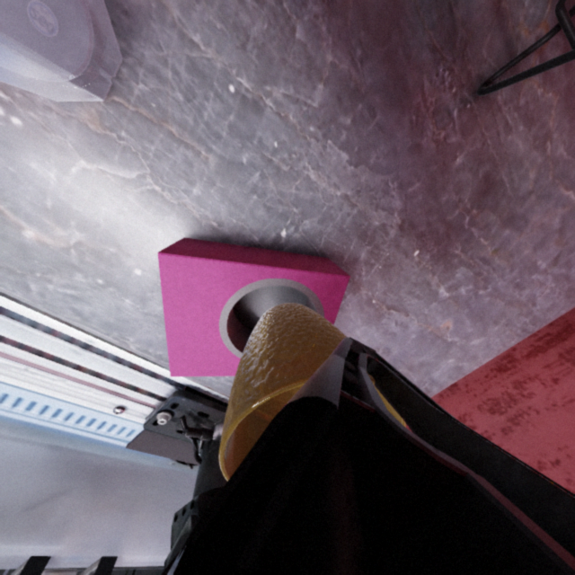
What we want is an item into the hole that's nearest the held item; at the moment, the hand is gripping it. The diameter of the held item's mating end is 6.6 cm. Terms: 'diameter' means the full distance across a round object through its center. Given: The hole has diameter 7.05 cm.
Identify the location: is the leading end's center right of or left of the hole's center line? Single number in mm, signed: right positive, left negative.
9.8
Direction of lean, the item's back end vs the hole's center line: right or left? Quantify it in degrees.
0.3° left
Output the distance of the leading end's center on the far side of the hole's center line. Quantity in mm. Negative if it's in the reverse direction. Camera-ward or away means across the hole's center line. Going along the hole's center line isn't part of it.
4.9
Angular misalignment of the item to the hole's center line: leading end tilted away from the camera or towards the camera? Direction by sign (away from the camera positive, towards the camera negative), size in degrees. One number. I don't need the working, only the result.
5.2
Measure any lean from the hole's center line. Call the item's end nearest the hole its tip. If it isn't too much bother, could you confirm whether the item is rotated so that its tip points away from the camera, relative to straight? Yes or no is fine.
Yes
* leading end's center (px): (288, 331)
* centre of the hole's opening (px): (274, 326)
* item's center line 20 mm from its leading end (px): (292, 347)
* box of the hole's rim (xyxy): [226, 285, 318, 360]
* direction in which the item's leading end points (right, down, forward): [-0.14, -0.35, 0.93]
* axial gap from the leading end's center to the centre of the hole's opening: 3.0 mm
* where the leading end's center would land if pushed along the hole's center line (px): (287, 328)
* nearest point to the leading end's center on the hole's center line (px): (274, 329)
